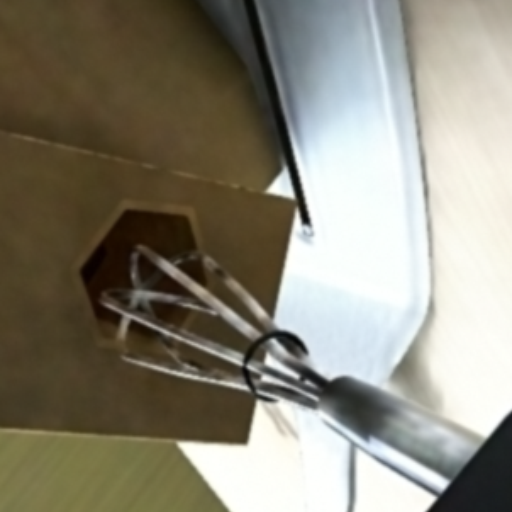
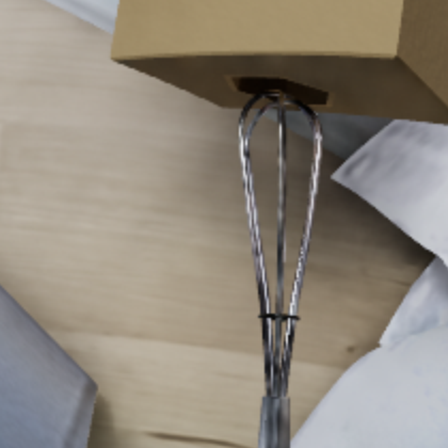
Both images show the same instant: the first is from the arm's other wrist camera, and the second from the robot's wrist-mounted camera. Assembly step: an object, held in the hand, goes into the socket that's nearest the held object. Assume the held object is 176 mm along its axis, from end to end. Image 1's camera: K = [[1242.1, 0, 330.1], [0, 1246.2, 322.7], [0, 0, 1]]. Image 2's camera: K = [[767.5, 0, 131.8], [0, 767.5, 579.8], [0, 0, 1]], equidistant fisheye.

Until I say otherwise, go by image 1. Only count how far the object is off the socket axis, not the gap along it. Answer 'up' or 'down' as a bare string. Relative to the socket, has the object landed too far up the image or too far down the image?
down
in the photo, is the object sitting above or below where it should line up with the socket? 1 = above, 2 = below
2
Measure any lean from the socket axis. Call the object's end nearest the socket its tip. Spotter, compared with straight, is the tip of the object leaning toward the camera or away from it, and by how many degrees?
Away from the camera, 10°
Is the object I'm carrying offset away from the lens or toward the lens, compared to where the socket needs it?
It's offset toward the lens.
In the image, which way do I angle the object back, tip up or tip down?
Tip down
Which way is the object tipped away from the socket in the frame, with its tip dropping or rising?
rising
